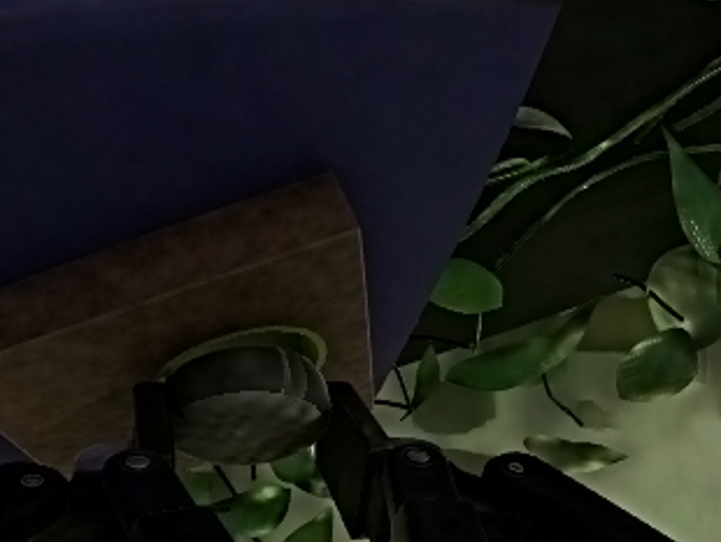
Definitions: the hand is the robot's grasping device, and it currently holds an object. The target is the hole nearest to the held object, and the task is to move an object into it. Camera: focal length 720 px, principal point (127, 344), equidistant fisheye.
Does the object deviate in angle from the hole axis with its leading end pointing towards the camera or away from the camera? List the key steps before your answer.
Leading end at (240, 382)
10 mm back along its center line: (244, 417)
If it were straight, that would be at (250, 418)
The difference has a component of 2.2 px towards the camera
At about 1.79 px/mm, that's 2.2 / 1.79 = 1.2 mm
Its back end leans asin(1.2 / 10) = 7° that way, so its leading end points away from the camera
Final answer: Away
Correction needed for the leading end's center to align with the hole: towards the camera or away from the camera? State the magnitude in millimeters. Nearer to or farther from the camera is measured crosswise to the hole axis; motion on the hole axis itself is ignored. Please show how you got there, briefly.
Leading end at (240, 382), hole at (238, 376)
Gap along the axis ≈ 4.0 mm
Pushed straight in, it lands at (236, 368)
Its miss has a component of 8.4 px towards the camera
Scale that way ≈ 1.93 px/mm
Offset = 8.4 / 1.93 = 4.4 mm
Final answer: Away, 4.4 mm
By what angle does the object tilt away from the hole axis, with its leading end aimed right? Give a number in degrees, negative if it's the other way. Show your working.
Leading end at (240, 382)
10 mm back along its center line: (244, 417)
If it were straight, that would be at (250, 418)
The difference has a component of 6.0 px left
At about 4.26 px/mm, that's 6.0 / 4.26 = 1.4 mm
Its back end leans asin(1.4 / 10) = 8° that way, so its leading end points right
Final answer: 8
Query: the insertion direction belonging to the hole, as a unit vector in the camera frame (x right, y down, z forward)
[-0.17, -0.82, 0.54]
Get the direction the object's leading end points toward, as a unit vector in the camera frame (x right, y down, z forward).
[0.00, -0.79, 0.62]
